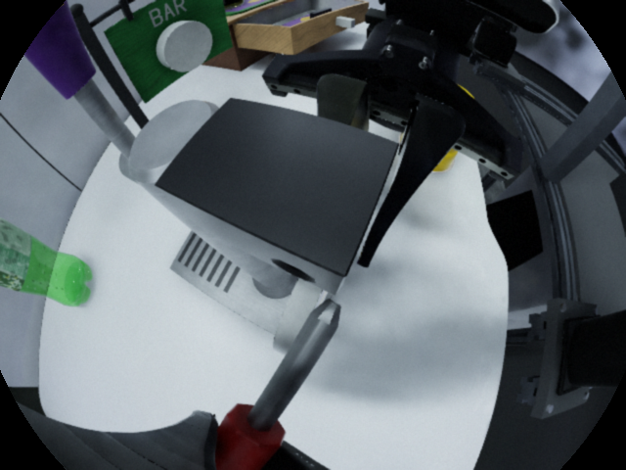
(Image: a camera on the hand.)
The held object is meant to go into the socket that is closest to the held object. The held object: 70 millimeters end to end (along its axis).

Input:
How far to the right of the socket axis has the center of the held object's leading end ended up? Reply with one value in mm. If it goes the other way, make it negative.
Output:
9.5
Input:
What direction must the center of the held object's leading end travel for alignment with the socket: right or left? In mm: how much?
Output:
Left, 9.5 mm
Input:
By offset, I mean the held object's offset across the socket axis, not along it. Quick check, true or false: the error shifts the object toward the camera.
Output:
False
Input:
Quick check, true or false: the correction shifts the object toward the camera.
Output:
True
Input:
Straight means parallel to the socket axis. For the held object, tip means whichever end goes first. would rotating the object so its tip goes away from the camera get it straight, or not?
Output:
yes
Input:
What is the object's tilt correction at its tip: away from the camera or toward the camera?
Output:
The tip needs 11.7° away from the camera.
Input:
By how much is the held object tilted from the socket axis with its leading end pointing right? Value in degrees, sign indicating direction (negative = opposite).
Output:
3.1
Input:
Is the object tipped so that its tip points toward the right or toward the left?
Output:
Its tip points toward the right.
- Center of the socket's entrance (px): (294, 269)
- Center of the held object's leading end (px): (334, 301)
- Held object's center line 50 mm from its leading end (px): (234, 455)
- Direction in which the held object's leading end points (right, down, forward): [0.48, -0.87, 0.11]
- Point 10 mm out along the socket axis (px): (268, 318)
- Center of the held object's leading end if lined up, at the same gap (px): (289, 277)
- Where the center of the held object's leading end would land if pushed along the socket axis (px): (338, 293)
